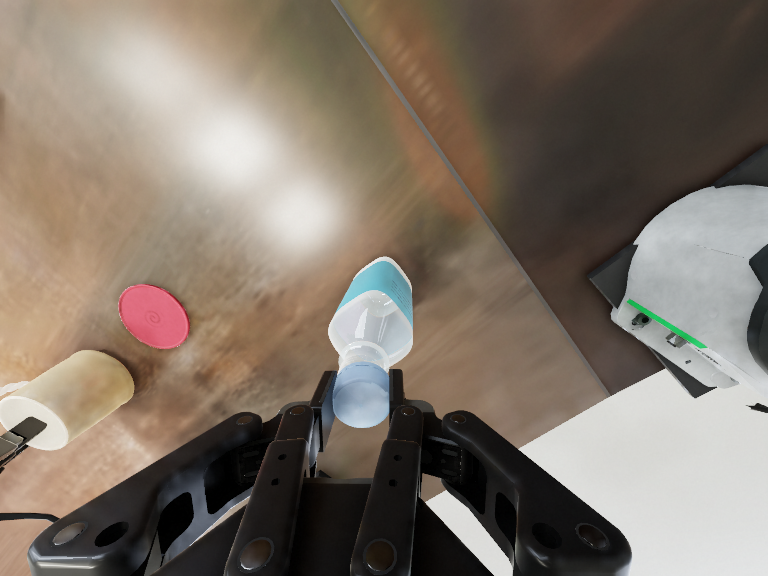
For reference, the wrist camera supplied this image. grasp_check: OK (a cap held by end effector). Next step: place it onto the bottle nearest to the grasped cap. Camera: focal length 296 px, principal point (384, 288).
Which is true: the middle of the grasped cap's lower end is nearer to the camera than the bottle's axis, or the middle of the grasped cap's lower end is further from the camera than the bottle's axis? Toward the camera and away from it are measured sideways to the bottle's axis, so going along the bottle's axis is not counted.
Nearer
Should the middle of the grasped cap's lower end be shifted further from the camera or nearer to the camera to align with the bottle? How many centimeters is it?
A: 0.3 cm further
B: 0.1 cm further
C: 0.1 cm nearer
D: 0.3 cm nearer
A
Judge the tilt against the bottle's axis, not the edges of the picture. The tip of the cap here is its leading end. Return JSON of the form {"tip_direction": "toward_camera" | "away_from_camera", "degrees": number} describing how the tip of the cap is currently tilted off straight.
{"tip_direction": "away_from_camera", "degrees": 5}
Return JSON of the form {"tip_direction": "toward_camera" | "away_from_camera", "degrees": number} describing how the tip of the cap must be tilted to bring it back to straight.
{"tip_direction": "toward_camera", "degrees": 5}
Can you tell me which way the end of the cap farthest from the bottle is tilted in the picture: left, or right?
Right
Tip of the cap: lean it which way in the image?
Right
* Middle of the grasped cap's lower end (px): (363, 385)
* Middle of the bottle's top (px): (359, 380)
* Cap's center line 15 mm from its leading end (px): (361, 404)
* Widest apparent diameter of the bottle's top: 46 px
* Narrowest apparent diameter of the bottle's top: 37 px
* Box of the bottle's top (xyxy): [337, 361, 382, 398]
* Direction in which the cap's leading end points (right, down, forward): [0.00, -0.31, 0.95]
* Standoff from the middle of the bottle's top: 0.7 cm
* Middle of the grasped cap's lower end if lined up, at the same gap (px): (357, 389)
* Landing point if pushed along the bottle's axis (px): (365, 376)
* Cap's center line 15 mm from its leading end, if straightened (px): (358, 405)
